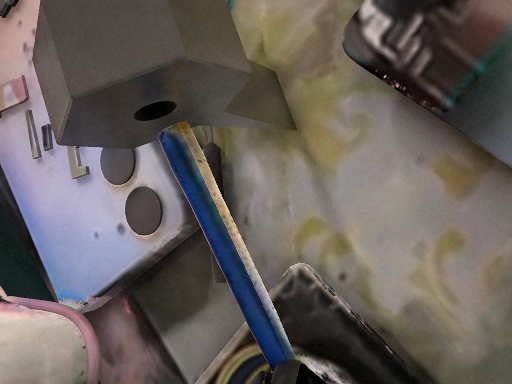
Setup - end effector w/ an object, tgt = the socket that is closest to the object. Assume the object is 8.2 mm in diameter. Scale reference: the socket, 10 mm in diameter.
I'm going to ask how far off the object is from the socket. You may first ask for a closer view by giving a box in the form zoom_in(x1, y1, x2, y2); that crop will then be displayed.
zoom_in(70, 80, 230, 240)
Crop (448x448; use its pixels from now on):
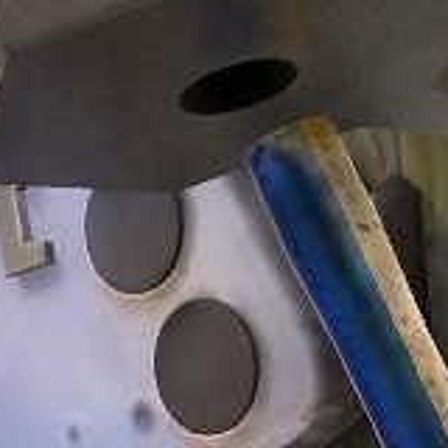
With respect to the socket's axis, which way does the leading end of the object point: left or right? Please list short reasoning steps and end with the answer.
Leading end at [287, 139]
20 mm back along its center line: [387, 351]
If it were straight, that would be at [360, 360]
The difference has a component of 28.6 px right
At about 12.1 px/mm, that's 28.6 / 12.1 = 2.4 mm
Its rear end leans asin(2.4 / 20) = 7° that way, so its leading end points left
Answer: left
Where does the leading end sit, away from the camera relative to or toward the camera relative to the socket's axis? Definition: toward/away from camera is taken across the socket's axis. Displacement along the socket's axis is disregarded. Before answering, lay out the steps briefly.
Leading end at [287, 139], socket at [239, 87]
Gap along the axis ≈ 3.1 mm
Pushed straight in, it lands at [276, 106]
Its miss has a component of 29.4 px away from the camera
Scale that way ≈ 4.25 px/mm
Offset = 29.4 / 4.25 = 6.9 mm
Answer: away
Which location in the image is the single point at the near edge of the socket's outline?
[231, 65]
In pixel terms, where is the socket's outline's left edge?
[178, 106]
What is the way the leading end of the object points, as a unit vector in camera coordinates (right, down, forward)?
[-0.43, -0.89, 0.10]
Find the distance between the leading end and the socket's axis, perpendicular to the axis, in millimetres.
7.3 mm
